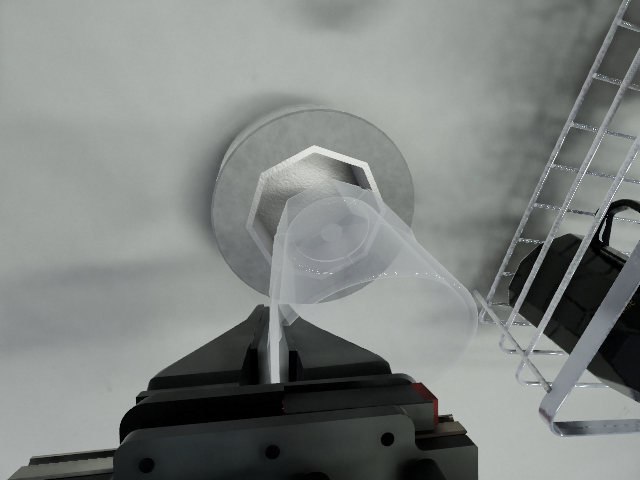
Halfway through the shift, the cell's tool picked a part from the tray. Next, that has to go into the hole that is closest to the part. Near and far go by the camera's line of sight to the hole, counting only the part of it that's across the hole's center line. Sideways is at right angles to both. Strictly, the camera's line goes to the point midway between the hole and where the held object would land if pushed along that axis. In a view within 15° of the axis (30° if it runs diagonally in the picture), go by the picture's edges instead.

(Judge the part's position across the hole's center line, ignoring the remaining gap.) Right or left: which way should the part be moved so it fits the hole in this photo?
left

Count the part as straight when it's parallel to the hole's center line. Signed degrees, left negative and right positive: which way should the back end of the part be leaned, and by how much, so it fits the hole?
+6°

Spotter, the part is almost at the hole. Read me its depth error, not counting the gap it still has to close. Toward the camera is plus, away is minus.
-7.1 mm

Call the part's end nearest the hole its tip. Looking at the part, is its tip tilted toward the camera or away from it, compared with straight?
toward
